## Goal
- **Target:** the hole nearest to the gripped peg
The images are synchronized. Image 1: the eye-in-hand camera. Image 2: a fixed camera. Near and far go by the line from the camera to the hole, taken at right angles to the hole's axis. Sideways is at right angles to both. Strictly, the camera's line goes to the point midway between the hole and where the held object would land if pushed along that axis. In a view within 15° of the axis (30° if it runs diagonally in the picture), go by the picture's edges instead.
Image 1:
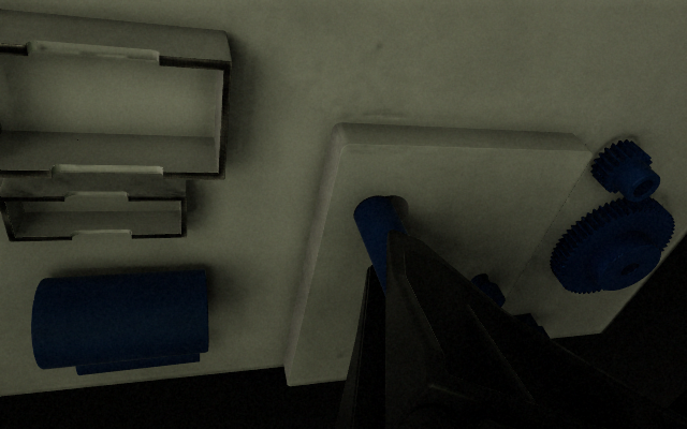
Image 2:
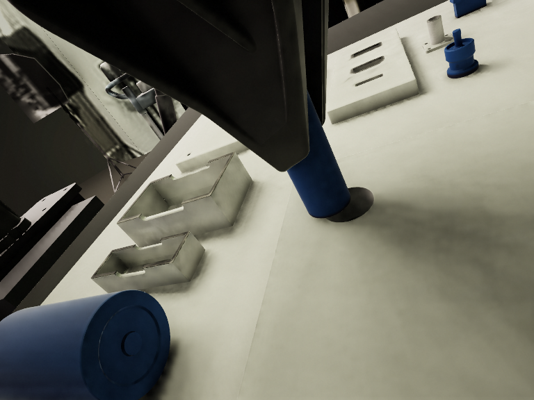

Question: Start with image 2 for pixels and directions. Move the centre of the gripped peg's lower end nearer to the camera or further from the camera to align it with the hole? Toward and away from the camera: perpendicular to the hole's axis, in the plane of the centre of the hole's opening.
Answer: nearer
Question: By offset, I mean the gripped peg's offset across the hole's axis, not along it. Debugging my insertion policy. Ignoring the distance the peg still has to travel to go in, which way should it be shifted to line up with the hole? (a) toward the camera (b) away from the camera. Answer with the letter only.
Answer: a
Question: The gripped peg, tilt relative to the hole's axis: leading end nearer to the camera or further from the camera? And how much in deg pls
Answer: 0°
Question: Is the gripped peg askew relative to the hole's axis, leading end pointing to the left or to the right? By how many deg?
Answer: left, 1°
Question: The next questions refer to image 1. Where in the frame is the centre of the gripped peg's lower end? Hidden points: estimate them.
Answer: (373, 210)
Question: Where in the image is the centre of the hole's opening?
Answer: (387, 213)
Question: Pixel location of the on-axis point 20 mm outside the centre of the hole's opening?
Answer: (404, 250)
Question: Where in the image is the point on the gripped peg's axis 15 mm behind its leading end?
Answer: (385, 237)
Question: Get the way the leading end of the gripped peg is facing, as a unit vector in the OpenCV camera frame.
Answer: [-0.25, -0.65, 0.72]
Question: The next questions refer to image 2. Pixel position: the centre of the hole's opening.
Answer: (347, 203)
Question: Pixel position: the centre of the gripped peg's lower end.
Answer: (329, 203)
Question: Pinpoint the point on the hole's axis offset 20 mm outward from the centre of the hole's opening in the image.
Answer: (326, 155)
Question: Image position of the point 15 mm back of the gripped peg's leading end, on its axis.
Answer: (313, 169)
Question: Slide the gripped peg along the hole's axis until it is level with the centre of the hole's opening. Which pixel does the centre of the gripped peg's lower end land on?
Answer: (329, 204)
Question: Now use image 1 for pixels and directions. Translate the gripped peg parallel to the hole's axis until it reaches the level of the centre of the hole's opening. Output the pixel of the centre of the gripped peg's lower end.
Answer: (372, 210)
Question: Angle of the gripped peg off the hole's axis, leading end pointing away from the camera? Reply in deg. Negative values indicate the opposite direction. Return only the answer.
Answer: 0
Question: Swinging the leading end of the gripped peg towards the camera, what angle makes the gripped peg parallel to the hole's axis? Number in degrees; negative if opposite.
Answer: 0
